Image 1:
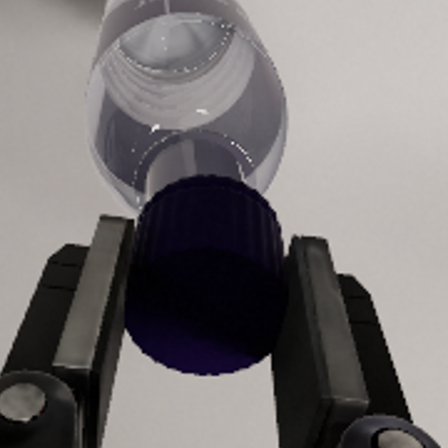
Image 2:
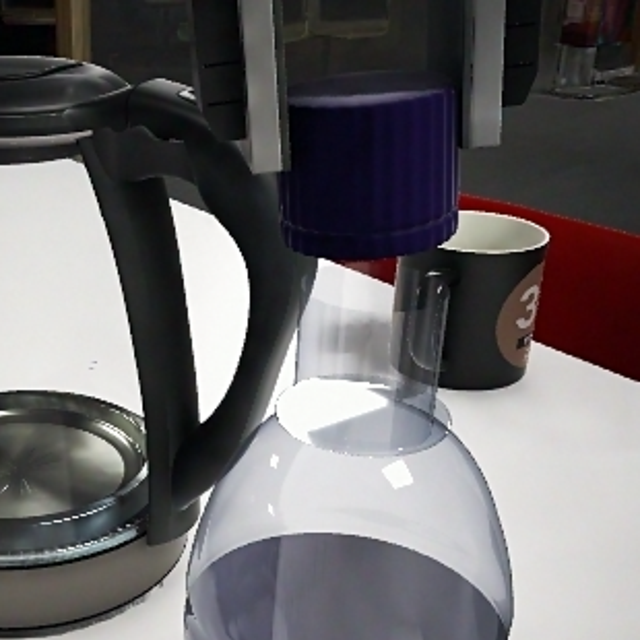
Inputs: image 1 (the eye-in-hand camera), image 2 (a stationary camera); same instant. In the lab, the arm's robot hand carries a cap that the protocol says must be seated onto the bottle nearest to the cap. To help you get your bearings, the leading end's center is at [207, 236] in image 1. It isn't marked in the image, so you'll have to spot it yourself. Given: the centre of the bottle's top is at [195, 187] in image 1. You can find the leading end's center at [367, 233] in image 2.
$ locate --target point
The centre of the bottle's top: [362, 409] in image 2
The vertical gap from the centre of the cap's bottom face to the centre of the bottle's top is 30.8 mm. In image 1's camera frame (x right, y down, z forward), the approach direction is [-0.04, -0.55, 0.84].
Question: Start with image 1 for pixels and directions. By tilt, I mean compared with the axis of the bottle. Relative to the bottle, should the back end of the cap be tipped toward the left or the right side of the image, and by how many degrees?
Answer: Toward the right side, 6 degrees
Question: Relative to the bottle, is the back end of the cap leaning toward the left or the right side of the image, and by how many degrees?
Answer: Toward the left side, 6 degrees
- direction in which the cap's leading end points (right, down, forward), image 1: [0.07, -0.54, 0.84]
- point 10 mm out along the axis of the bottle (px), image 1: [198, 208]
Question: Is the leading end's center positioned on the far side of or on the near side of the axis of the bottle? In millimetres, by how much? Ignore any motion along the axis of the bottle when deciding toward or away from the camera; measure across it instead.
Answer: near side, 5.9 mm
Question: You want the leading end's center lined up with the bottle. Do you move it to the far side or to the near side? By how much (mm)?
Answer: far side, 5.9 mm
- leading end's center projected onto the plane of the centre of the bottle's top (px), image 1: [196, 166]
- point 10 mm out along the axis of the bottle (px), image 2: [367, 358]
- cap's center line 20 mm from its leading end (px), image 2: [364, 116]
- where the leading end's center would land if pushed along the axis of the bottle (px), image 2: [352, 394]
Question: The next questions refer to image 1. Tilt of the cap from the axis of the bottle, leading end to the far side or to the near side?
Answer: far side
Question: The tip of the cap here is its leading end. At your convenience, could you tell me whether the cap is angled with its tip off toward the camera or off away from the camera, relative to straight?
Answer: Away
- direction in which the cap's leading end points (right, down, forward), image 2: [0.13, 0.89, 0.43]
